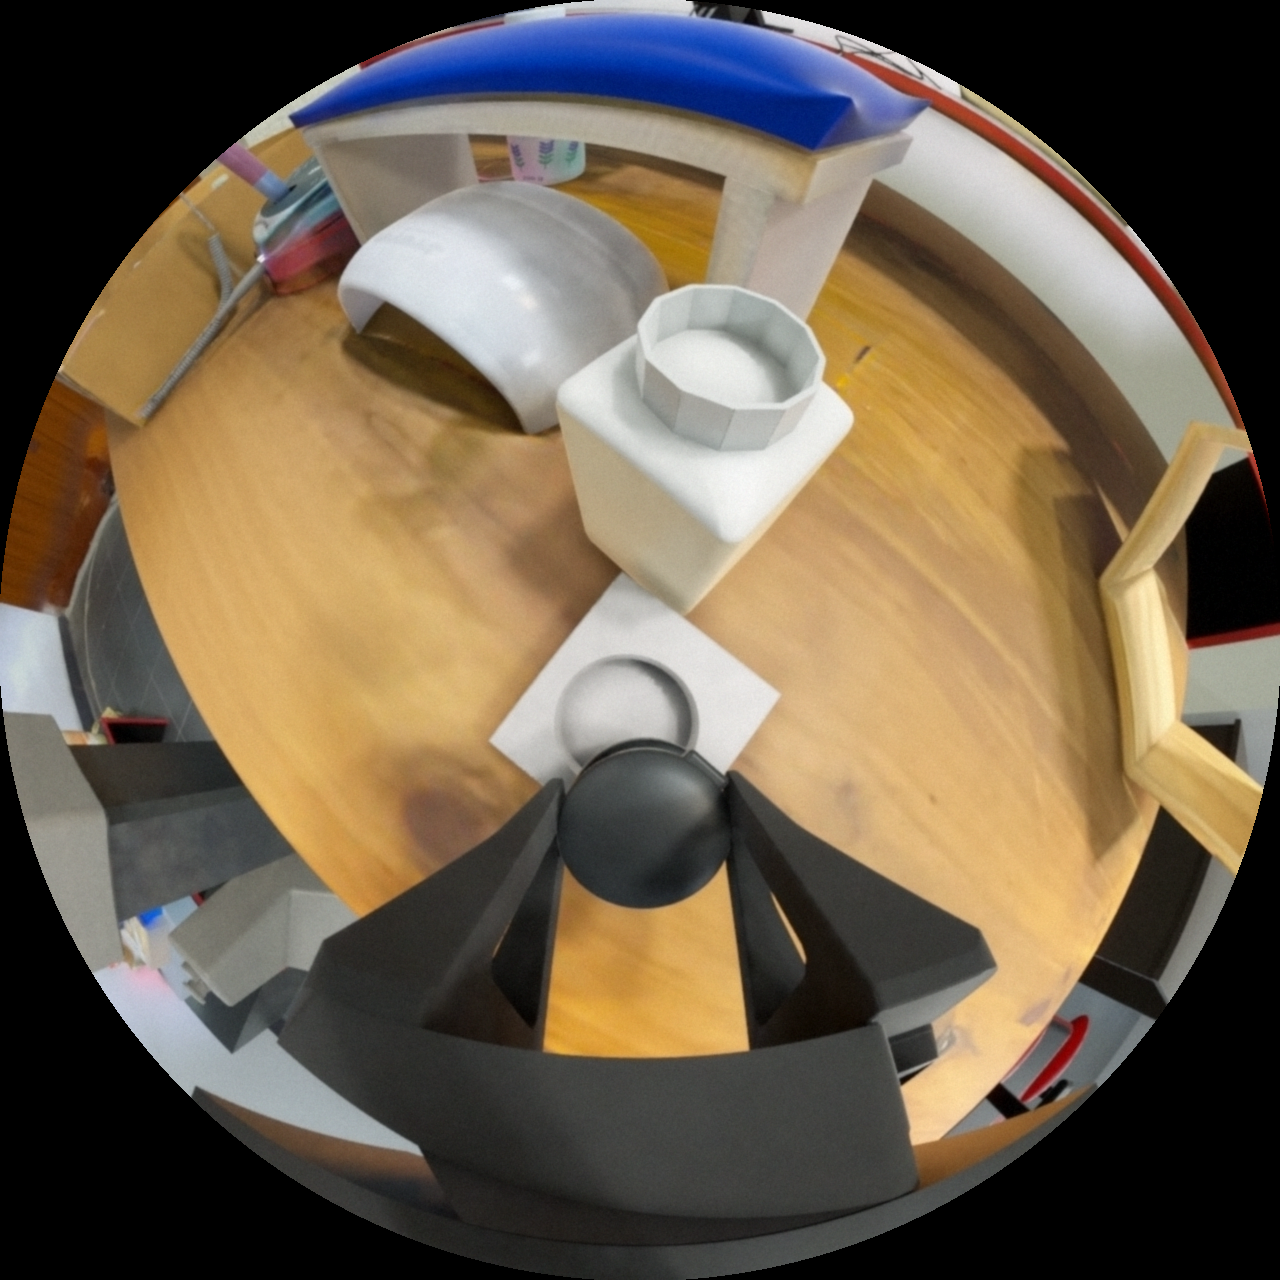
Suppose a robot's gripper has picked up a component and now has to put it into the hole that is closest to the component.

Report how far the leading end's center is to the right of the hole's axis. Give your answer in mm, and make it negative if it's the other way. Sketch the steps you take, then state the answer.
Leading end at [644, 805], hole at [626, 724]
Gap along the axis ≈ 3.6 mm
Pushed straight in, it lands at [643, 802]
Its miss has a component of 17.1 px right
Scale that way ≈ 3.18 px/mm
Offset = 17.1 / 3.18 = 5.4 mm
=> 5.4
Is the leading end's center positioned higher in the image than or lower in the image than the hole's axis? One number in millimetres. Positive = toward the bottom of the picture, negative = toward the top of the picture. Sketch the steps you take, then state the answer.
Leading end at [644, 805], hole at [626, 724]
Gap along the axis ≈ 3.6 mm
Pushed straight in, it lands at [643, 802]
Its miss has a component of 78.1 px toward the bottom of the picture
Scale that way ≈ 3.11 px/mm
Offset = 78.1 / 3.11 = 25.1 mm
=> 25.1
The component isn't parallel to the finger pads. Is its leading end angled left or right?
Left
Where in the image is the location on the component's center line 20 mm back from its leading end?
[647, 822]
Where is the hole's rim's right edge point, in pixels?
[699, 724]
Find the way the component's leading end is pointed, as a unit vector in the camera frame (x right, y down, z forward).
[-0.04, 0.14, 0.99]
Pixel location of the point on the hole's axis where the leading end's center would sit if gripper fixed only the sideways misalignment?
[626, 725]
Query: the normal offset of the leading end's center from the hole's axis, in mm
25.7 mm
